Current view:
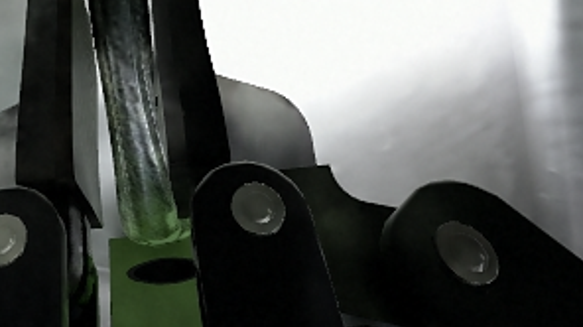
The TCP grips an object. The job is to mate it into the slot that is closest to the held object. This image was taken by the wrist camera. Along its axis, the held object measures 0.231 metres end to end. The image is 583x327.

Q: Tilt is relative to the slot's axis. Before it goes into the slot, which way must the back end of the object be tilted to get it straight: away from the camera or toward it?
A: The back end must be tilted 3° toward the camera.

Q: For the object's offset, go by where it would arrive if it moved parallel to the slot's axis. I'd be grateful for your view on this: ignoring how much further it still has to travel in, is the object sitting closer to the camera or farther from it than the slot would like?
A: farther

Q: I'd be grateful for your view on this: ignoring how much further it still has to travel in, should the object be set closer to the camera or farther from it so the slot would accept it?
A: closer
